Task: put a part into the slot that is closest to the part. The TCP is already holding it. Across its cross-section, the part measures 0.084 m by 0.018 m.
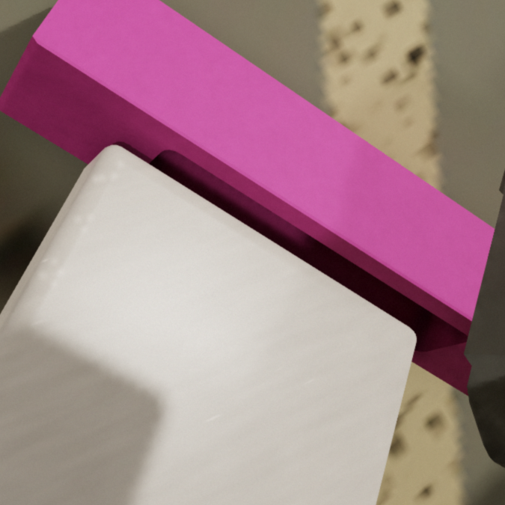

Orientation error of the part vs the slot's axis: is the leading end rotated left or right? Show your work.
Leading end at [257, 247]
50 mm back along its center line: [168, 473]
If it were straight, that would be at [175, 473]
The difference has a component of 8.1 px left
At about 5.34 px/mm, that's 8.1 / 5.34 = 1.5 mm
Its back end leans asin(1.5 / 50) = 2° that way, so its leading end points right
=> Right

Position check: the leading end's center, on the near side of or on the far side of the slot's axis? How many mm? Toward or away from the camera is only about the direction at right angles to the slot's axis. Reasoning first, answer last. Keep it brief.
Leading end at [257, 247], slot at [305, 260]
Gap along the axis ≈ 3.0 mm
Pushed straight in, it lands at [261, 236]
Its miss has a component of 7.2 px to the near side
Scale that way ≈ 2.11 px/mm
Offset = 7.2 / 2.11 = 3.4 mm
=> 3.4 mm to the near side

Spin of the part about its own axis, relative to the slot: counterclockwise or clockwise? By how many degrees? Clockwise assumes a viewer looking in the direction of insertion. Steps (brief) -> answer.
Across its leading end, its midline runs from [100, 150] to [397, 334]
Matched to the slot, that would run from [100, 151] to [399, 334]
So it's rolled about 1° clockwise
=> 1° clockwise

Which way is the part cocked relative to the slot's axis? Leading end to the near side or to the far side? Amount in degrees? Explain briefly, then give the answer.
If it were straight, the part would be seen about 62° from end-on
It's seen about 66° from end-on
Its back end leans 66 - 62 = 4° to the far side, so its leading end points to the near side
=> 4° to the near side
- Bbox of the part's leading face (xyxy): [88, 137, 421, 338]
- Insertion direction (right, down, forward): [0.33, -0.74, 0.58]
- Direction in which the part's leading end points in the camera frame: [0.37, -0.78, 0.51]
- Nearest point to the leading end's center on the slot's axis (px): [302, 271]
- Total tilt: 5°
